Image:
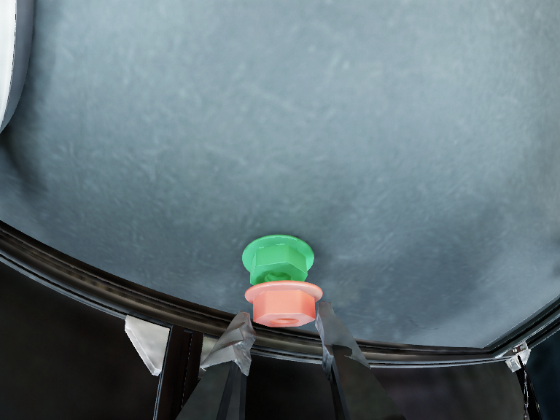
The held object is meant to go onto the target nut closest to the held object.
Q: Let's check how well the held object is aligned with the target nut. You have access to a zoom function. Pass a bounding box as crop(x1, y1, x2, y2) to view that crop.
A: crop(220, 220, 330, 330)
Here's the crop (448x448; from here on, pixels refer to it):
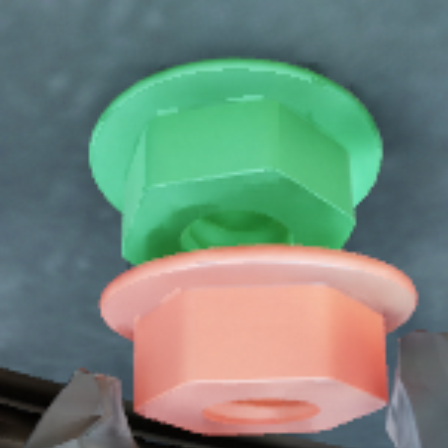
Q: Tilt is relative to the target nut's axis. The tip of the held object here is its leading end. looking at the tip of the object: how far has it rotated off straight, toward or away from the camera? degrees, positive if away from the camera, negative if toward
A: -12°
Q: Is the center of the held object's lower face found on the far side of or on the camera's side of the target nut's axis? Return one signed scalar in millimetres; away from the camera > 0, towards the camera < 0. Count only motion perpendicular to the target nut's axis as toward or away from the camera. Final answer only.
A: 2.1
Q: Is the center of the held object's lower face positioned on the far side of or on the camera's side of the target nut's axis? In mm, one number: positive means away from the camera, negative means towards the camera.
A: 2.1
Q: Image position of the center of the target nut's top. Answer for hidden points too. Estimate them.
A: (235, 243)
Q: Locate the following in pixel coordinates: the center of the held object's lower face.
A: (258, 299)
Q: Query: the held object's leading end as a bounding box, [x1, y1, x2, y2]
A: [100, 241, 415, 344]
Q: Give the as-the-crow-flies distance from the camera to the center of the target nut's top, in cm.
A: 12.6 cm
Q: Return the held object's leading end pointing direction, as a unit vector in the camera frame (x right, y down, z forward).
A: [-0.02, -0.80, 0.59]
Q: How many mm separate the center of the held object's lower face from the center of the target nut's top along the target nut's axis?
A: 6.1 mm
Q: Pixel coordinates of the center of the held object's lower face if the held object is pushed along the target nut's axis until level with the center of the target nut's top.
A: (257, 253)
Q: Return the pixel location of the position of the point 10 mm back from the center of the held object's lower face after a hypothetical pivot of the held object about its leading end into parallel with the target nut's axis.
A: (260, 379)
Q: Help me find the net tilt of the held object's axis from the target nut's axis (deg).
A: 12
